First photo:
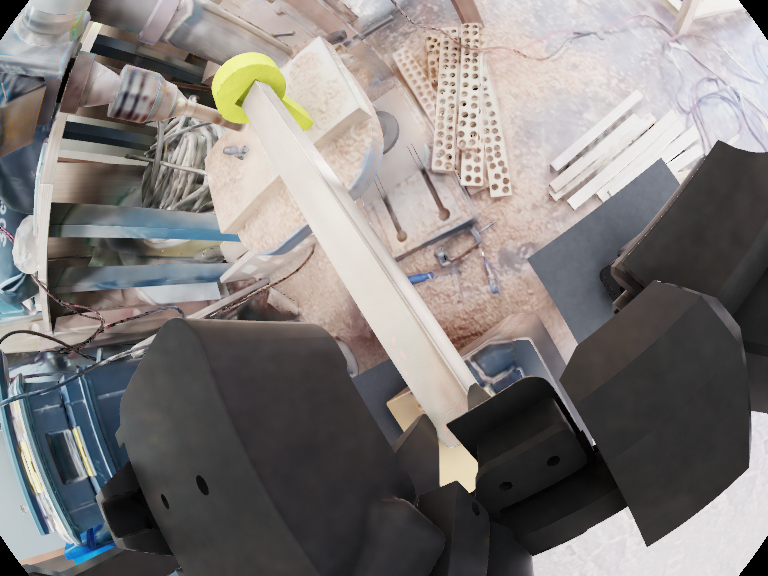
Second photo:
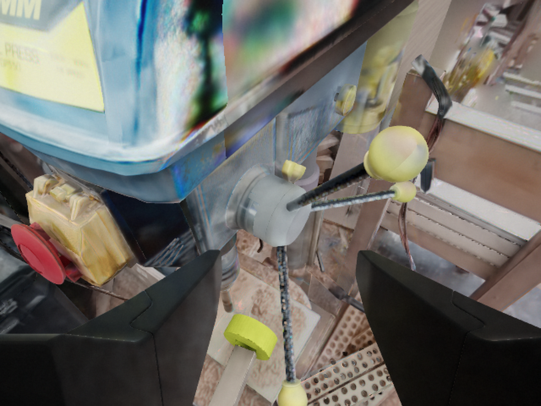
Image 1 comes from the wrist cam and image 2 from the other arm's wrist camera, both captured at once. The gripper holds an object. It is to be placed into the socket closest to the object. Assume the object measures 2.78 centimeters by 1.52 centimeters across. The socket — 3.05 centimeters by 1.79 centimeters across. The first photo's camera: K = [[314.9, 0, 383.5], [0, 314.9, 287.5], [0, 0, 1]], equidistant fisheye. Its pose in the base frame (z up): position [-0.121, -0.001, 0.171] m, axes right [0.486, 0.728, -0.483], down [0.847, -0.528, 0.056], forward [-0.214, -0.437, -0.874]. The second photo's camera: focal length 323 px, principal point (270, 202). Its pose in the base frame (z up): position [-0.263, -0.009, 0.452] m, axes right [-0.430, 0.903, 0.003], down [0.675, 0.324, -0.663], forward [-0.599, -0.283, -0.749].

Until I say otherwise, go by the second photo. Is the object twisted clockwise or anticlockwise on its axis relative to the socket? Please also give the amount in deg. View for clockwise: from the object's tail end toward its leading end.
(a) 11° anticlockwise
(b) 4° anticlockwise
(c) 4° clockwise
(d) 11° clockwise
a

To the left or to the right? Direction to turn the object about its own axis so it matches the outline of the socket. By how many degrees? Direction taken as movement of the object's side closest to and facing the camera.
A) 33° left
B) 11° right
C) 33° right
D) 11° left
B

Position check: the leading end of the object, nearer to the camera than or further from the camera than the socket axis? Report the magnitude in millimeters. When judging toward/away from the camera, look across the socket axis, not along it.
further, 0.3 mm

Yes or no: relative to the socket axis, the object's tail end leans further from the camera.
no

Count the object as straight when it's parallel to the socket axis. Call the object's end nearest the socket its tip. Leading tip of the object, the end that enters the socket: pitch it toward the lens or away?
Toward the lens

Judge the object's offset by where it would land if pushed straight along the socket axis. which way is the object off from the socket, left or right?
right
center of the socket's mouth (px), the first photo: (251, 95)
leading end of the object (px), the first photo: (254, 95)
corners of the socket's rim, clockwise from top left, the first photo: (255, 78), (269, 86), (248, 110), (234, 104)
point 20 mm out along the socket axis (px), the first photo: (257, 106)
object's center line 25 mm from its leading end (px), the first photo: (262, 107)
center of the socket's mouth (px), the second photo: (245, 346)
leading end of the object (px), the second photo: (246, 350)
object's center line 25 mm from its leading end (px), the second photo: (237, 370)
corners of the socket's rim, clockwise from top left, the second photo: (235, 338), (256, 350), (256, 354), (235, 343)
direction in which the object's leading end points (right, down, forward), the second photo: [0.36, -0.68, 0.63]
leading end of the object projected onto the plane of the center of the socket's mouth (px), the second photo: (247, 347)
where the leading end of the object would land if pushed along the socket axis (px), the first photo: (253, 93)
